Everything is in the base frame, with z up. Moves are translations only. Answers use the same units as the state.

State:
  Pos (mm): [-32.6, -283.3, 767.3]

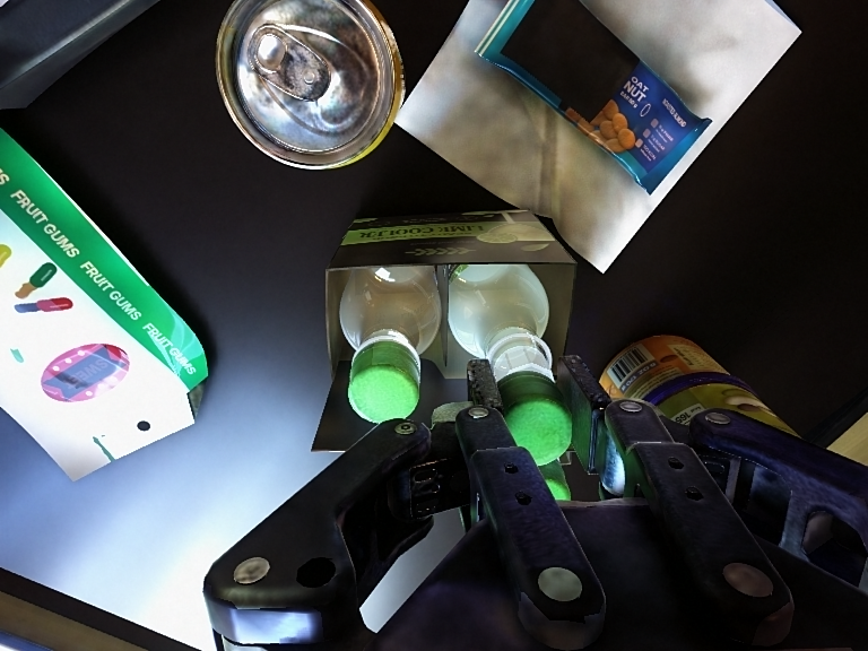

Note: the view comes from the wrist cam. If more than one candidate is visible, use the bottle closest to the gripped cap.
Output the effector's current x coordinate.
-32.6
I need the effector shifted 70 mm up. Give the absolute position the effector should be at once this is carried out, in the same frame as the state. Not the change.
[-32.6, -283.3, 837.3]
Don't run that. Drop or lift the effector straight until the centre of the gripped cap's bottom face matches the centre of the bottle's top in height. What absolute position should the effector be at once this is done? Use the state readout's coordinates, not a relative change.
[-32.6, -283.3, 754.3]
